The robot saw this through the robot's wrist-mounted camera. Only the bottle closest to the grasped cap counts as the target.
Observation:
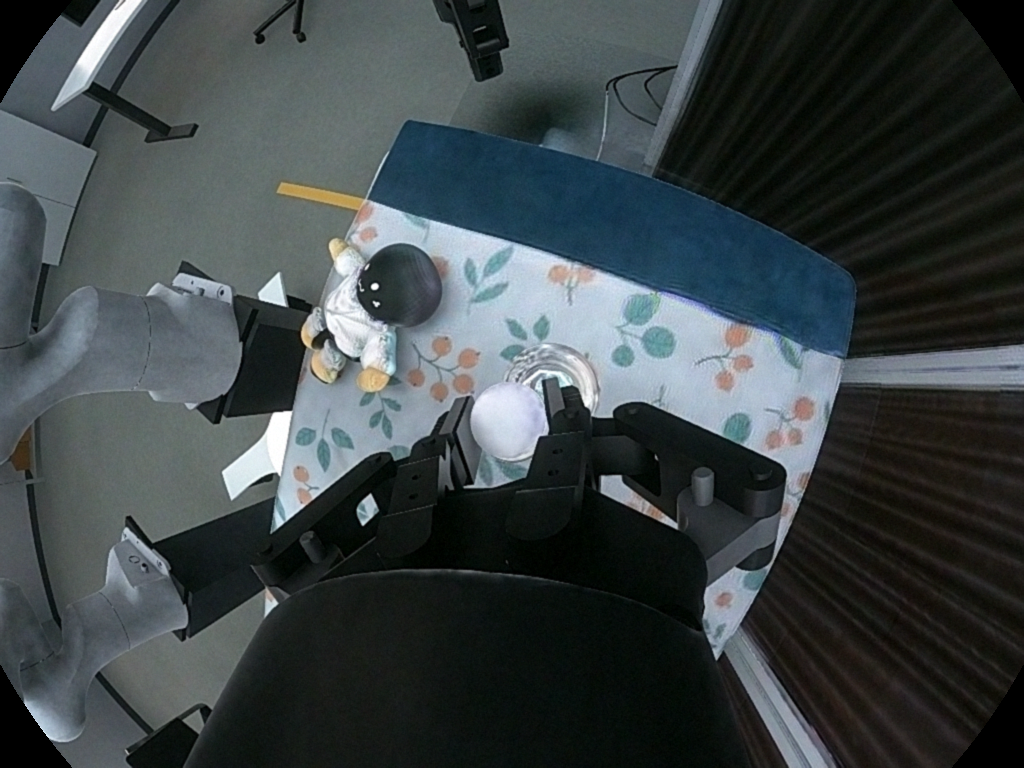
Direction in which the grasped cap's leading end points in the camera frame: [0.17, 0.26, 0.95]

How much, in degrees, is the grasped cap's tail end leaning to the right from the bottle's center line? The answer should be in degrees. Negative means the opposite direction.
-3
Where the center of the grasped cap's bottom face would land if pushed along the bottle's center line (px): (519, 419)
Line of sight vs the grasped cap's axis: 13 degrees
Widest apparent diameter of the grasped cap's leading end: 76 px
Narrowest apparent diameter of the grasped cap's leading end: 74 px

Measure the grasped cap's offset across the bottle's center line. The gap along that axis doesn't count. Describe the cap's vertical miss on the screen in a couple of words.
Too far down

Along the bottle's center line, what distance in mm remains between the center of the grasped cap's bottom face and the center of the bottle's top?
Unclear when looking along the axis: roughly 6 to 26 mm. A side view would help.
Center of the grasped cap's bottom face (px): (513, 425)
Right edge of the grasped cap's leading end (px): (551, 425)
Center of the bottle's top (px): (546, 396)

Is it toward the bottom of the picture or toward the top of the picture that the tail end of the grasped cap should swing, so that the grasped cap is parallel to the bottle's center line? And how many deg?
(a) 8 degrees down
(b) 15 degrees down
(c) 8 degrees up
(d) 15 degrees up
b

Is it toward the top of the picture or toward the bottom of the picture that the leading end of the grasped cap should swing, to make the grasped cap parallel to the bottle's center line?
Up
